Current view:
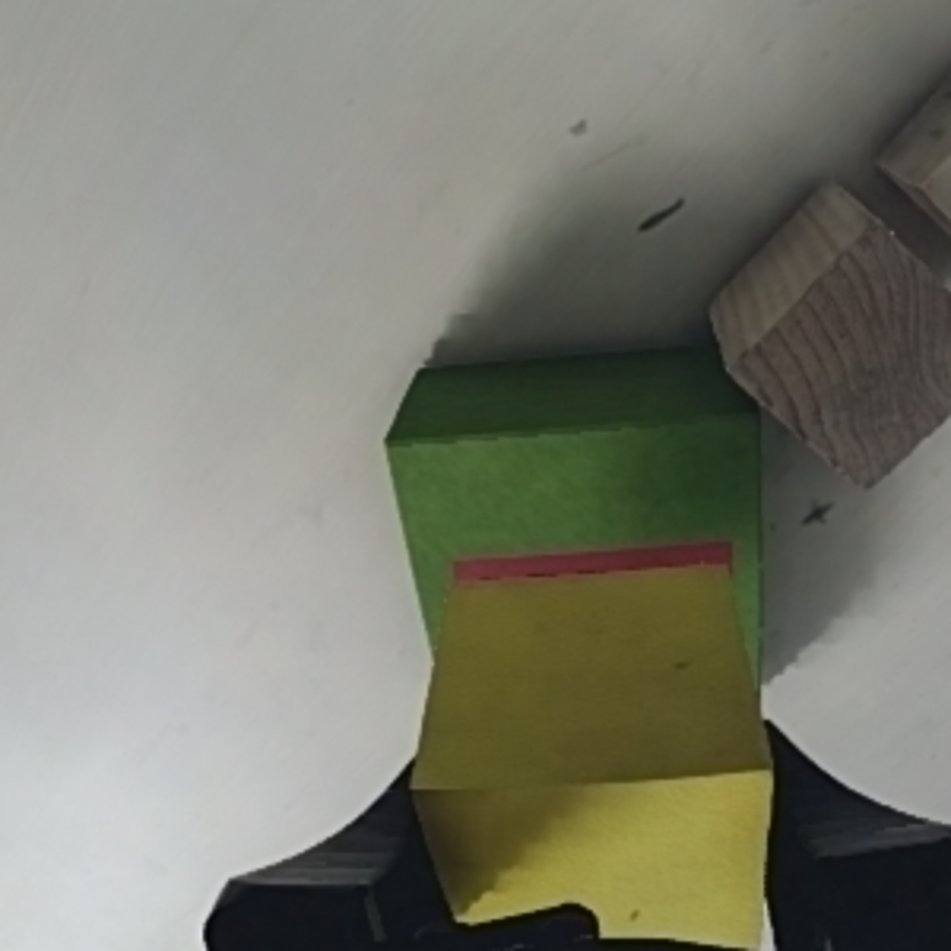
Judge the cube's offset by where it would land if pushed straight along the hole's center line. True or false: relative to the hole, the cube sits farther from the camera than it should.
False
